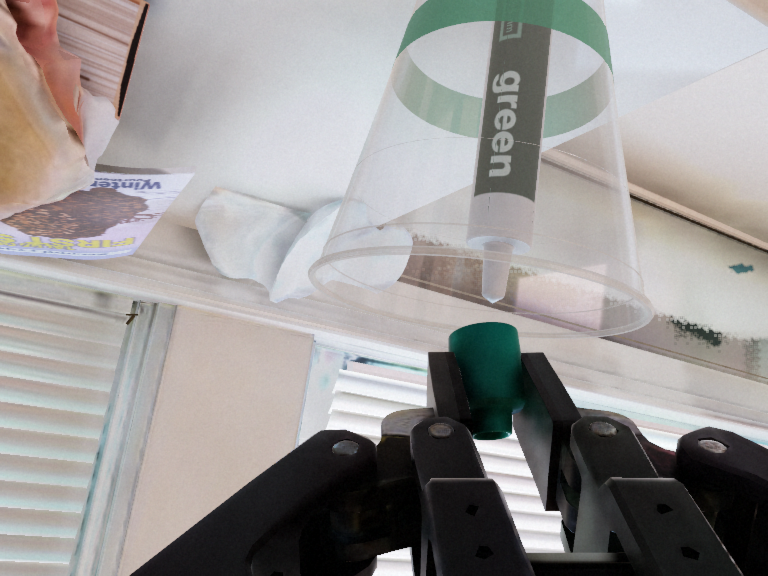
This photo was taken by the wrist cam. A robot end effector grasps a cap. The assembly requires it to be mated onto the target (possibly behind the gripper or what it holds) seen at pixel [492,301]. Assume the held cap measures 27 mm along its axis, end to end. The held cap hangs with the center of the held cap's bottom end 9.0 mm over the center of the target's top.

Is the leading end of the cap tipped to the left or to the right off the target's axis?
left

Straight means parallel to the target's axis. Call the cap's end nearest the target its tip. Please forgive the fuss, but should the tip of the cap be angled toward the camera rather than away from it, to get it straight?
Yes

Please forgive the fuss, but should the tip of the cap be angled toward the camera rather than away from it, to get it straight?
Yes

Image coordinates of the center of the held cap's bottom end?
(482, 333)

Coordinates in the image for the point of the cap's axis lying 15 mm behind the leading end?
(486, 388)

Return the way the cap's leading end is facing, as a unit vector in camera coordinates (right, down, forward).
[-0.01, -0.89, 0.45]

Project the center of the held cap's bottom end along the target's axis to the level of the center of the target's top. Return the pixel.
(486, 300)

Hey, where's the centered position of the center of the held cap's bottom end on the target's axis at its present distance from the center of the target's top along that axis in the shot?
(488, 334)

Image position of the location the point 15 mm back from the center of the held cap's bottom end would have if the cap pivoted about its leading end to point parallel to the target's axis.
(475, 390)

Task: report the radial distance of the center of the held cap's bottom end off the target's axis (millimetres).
1.7 mm
